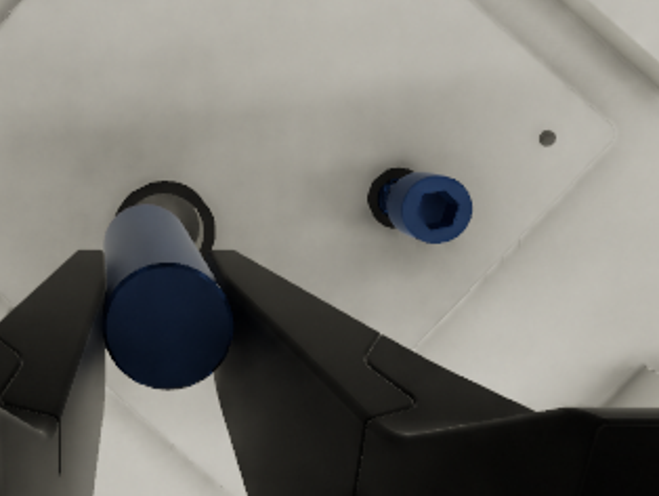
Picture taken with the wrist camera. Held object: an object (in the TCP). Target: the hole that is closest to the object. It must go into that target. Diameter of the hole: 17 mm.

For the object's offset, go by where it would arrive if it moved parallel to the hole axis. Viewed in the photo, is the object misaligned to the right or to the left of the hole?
Left

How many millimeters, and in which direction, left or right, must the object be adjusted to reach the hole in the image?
5 mm, right

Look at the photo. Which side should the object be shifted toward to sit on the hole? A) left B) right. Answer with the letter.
B
